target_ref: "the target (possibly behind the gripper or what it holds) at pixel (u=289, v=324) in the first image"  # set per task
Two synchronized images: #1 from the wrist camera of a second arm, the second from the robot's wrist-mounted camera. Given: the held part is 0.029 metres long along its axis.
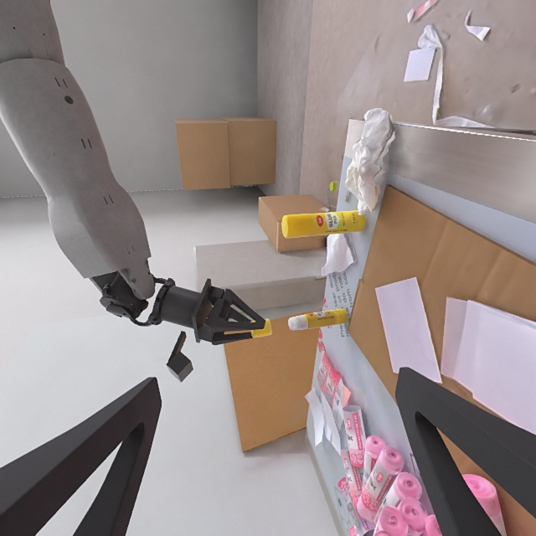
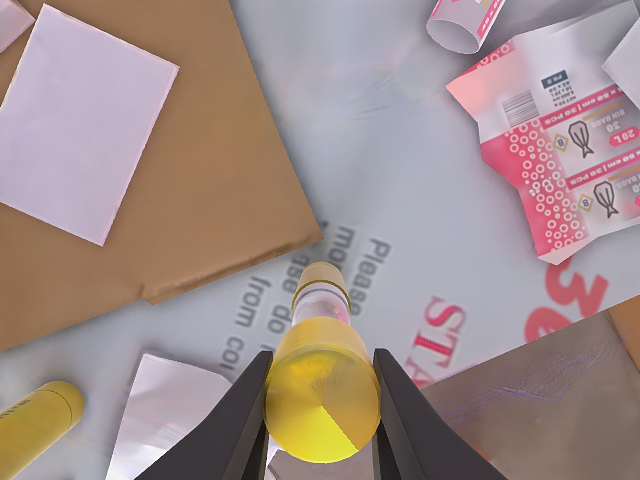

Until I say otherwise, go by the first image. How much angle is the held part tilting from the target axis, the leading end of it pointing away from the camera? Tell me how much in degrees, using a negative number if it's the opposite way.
0

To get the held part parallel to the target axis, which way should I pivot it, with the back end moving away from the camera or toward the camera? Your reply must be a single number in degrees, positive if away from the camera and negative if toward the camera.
0

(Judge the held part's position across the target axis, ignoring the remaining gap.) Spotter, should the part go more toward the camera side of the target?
Yes
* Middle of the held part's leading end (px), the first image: x=269, y=326
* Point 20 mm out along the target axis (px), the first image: x=277, y=326
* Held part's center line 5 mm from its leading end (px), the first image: x=266, y=327
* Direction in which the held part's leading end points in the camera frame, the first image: [0.96, -0.13, 0.23]
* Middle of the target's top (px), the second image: x=320, y=327
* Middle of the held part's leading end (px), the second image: x=321, y=362
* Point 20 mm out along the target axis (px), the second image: x=320, y=344
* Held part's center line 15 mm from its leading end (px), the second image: x=321, y=382
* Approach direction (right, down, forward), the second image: [0.01, -0.06, 1.00]
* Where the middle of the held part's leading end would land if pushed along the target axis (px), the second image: x=322, y=331
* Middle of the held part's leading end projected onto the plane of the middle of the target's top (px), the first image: x=288, y=323
